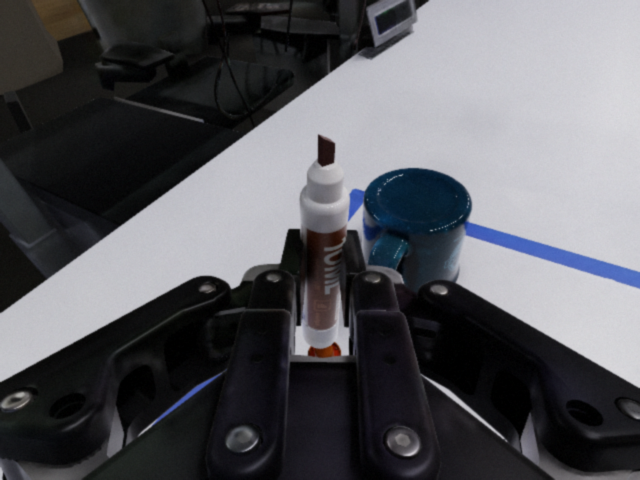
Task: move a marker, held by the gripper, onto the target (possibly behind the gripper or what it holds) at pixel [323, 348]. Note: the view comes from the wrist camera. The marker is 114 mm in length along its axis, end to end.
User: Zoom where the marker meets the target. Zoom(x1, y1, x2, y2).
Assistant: zoom(280, 280, 380, 380)
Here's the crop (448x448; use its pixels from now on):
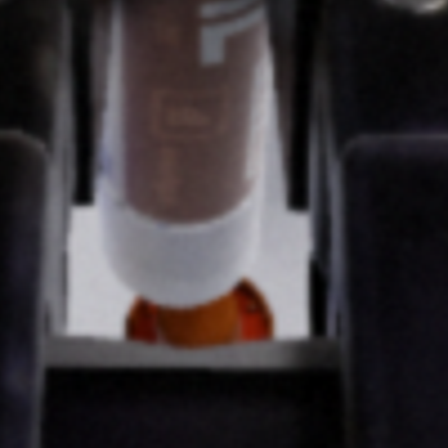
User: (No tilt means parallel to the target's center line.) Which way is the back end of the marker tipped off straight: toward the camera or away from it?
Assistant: The back end is tipped toward the camera.
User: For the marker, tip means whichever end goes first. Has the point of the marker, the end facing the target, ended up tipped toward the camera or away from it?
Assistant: Away from it
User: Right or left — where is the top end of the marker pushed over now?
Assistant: It is pushed over to the right.
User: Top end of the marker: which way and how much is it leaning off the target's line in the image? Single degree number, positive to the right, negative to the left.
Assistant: 5°
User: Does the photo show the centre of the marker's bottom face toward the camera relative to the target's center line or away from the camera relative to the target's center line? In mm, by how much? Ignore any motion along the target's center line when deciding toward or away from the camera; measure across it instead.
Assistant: 1.6 mm toward
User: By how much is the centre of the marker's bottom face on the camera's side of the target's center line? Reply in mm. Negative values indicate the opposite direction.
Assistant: 1.6
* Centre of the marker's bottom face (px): (179, 236)
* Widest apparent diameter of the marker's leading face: 157 px
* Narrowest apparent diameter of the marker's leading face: 139 px
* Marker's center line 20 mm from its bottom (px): (183, 138)
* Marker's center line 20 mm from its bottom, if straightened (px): (165, 132)
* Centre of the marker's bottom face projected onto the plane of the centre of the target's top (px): (191, 319)
